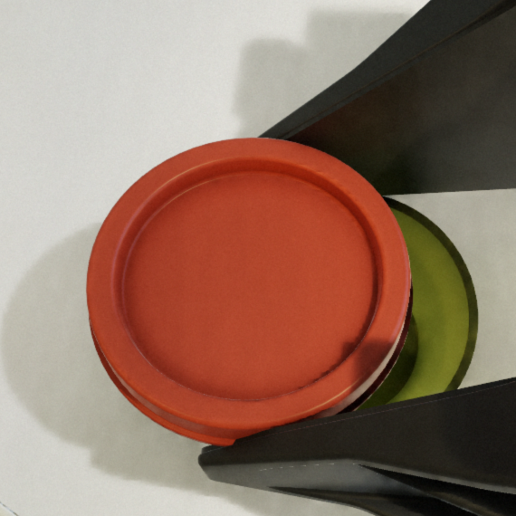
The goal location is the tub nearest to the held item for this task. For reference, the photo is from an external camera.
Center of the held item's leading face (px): [252, 293]
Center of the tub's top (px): [348, 316]
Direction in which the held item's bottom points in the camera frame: [-0.03, 0.43, 0.90]

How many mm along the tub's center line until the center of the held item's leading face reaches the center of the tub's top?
Hard to tell from nearly end-on: about 12 to 34 mm. A side view would settle it.
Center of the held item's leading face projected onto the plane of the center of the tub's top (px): [260, 312]
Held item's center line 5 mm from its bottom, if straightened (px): [250, 288]

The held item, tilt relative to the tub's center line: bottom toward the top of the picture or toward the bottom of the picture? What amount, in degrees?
15° down

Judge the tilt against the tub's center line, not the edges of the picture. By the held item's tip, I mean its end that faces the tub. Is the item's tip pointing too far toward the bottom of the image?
Yes

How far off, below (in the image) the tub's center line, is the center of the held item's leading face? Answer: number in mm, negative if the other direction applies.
-0.7
